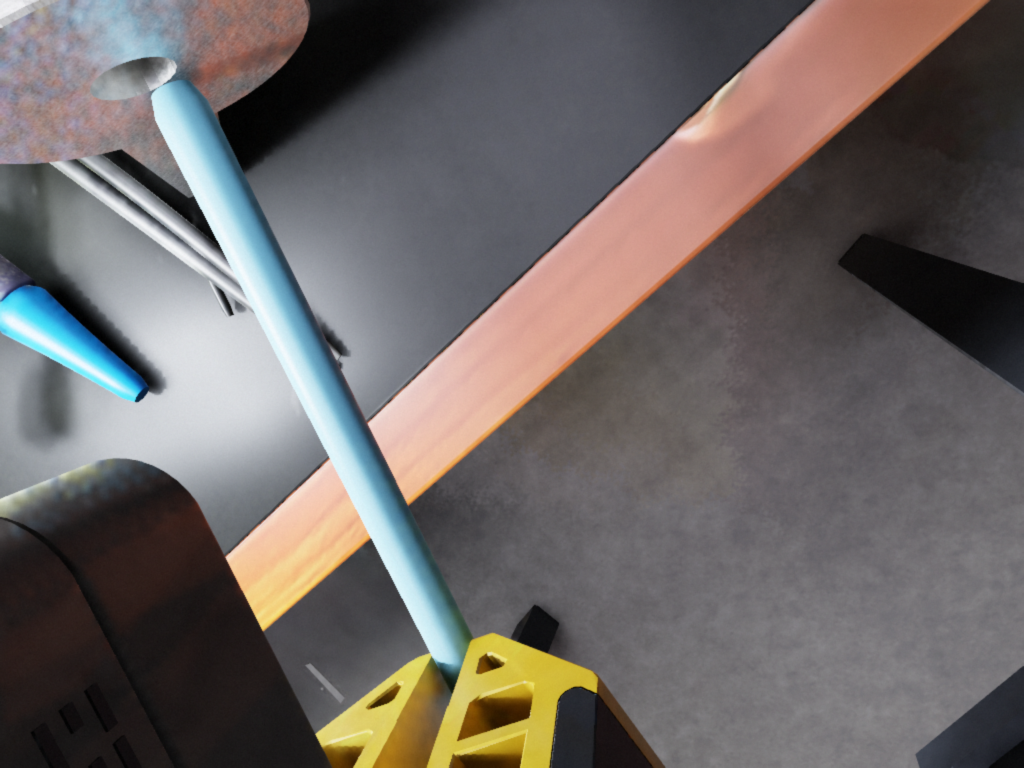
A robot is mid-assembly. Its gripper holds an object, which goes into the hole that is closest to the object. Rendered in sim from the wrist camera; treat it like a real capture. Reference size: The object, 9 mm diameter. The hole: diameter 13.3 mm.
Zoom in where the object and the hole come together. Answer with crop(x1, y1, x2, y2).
crop(0, 30, 310, 340)
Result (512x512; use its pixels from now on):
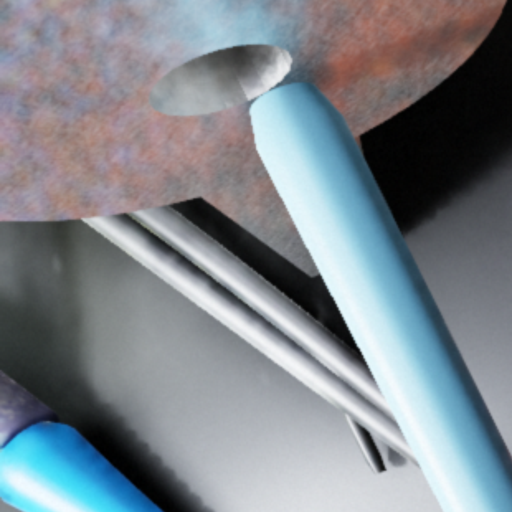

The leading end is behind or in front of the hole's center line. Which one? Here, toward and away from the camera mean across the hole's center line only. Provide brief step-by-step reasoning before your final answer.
Leading end at (283, 99), hole at (221, 81)
Gap along the axis ≈ 0.9 mm
Pushed straight in, it lands at (279, 91)
Its miss has a component of 29.1 px away from the viewer
Scale that way ≈ 4.18 px/mm
Offset = 29.1 / 4.18 = 7.0 mm
Answer: Behind

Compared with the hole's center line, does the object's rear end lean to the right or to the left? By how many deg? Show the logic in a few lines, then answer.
Leading end at (283, 99)
30 mm back along its center line: (422, 374)
If it were straight, that would be at (418, 376)
The difference has a component of 4.4 px to the right
At about 10.05 px/mm, that's 4.4 / 10.05 = 0.4 mm
Its rear end leans asin(0.4 / 30) = 1° that way, so its leading end points to the left
Answer: Right, 1°

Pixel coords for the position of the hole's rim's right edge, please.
(291, 56)

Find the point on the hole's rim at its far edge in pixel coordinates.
(235, 106)

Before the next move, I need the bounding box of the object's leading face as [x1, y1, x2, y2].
[246, 80, 320, 119]

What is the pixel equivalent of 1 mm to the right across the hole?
11.1

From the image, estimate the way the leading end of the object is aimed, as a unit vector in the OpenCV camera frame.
[-0.43, -0.90, -0.10]

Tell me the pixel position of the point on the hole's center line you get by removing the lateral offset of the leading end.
(226, 90)
